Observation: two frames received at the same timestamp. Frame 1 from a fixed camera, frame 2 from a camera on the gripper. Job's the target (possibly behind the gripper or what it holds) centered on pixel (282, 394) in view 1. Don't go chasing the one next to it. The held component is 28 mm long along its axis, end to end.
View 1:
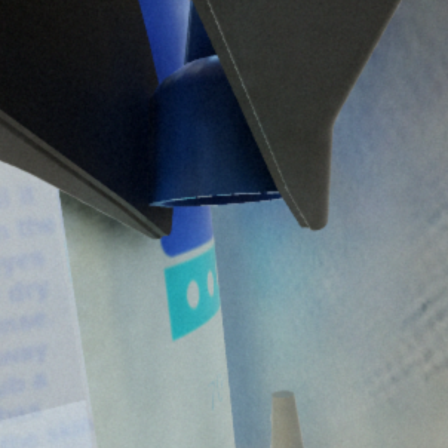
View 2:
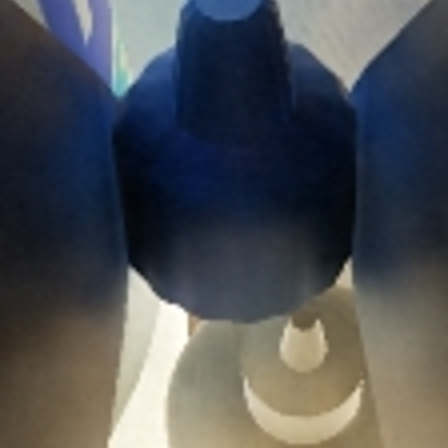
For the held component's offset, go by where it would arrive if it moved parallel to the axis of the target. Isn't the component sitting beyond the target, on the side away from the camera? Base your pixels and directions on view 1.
Yes
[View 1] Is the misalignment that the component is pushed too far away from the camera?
Yes
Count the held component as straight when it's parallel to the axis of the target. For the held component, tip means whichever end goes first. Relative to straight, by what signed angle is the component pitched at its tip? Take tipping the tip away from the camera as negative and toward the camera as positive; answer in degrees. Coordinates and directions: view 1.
+7°
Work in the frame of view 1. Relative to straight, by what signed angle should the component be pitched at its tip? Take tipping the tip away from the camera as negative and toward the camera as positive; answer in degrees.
-7°
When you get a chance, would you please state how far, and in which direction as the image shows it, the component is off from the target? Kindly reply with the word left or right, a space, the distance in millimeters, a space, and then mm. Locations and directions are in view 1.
left 5.2 mm
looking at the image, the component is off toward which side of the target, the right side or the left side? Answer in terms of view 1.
the left side
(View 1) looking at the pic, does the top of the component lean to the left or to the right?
right
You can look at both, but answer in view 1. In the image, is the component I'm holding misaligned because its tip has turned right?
No
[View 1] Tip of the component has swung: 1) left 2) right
1
